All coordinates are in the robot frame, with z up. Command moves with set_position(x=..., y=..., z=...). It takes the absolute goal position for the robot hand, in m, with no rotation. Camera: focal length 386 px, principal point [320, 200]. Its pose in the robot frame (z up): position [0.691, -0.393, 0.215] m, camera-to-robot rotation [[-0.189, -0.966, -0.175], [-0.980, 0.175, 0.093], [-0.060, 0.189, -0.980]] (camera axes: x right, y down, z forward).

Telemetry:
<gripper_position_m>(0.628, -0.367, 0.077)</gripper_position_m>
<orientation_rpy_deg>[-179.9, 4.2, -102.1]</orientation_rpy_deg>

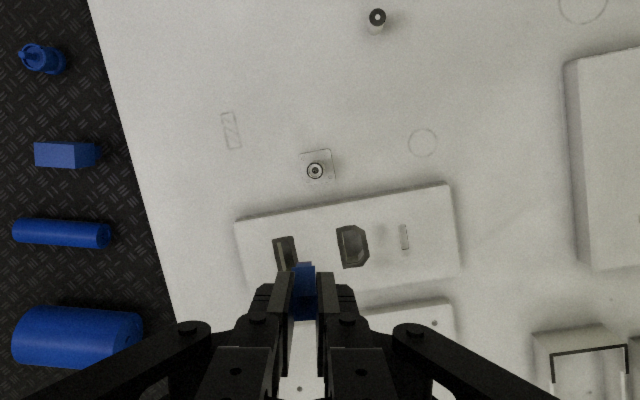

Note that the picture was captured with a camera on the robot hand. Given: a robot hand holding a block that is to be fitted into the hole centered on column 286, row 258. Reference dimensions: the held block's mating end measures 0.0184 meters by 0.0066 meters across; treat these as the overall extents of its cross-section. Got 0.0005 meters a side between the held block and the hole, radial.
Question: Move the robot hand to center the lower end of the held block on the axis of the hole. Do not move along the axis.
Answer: set_position(x=0.627, y=-0.352, z=0.077)
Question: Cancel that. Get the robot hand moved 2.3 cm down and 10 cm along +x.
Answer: set_position(x=0.728, y=-0.367, z=0.054)
